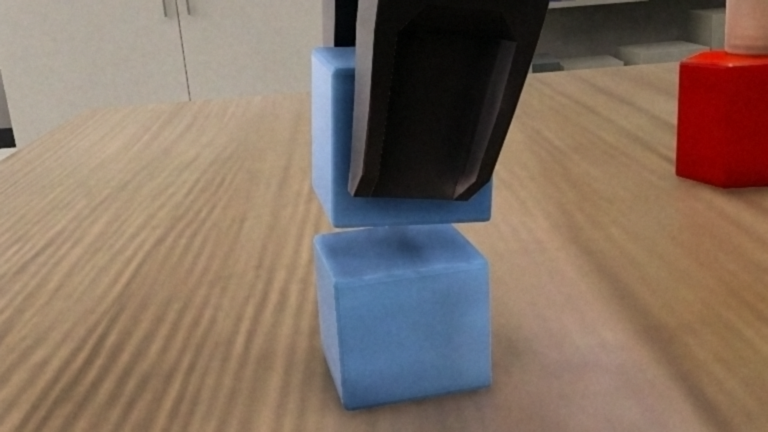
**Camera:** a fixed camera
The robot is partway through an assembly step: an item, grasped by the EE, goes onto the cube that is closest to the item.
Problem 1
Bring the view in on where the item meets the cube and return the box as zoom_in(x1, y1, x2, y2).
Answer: zoom_in(270, 70, 610, 410)
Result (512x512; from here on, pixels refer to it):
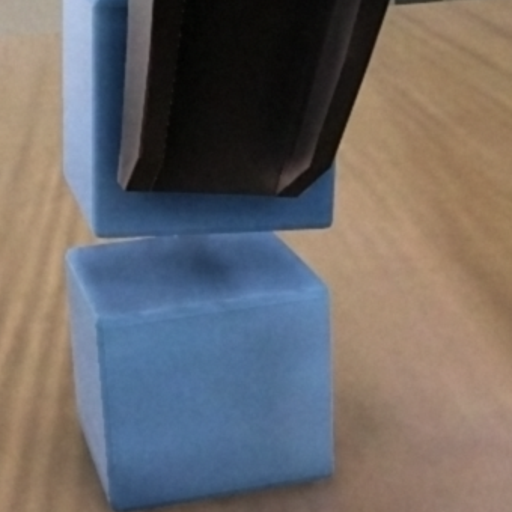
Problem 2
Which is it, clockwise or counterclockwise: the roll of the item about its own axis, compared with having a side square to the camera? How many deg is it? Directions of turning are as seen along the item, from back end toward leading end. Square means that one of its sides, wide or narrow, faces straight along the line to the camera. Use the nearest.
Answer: 13 degrees counterclockwise
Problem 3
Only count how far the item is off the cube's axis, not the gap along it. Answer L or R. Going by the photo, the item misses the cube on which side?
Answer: R
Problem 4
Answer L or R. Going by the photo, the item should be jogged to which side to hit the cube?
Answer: L
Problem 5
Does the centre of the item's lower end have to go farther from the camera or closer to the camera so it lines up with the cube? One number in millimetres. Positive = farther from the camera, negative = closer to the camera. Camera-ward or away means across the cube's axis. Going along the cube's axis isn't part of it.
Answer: 2.0
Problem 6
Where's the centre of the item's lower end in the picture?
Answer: (189, 200)
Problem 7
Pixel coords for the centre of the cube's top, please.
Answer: (188, 263)
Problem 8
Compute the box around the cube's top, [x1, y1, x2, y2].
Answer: [63, 217, 332, 318]
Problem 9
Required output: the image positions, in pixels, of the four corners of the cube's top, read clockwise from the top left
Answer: (63, 244), (267, 217), (332, 284), (93, 318)
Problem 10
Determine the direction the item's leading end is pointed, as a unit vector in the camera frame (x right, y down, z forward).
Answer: [-0.02, 0.96, 0.28]
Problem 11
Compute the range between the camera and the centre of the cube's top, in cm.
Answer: 17.0 cm
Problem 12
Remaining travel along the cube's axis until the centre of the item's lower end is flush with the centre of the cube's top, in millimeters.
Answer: 9.0 mm
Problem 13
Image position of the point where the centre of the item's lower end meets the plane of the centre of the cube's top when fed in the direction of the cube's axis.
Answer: (194, 267)
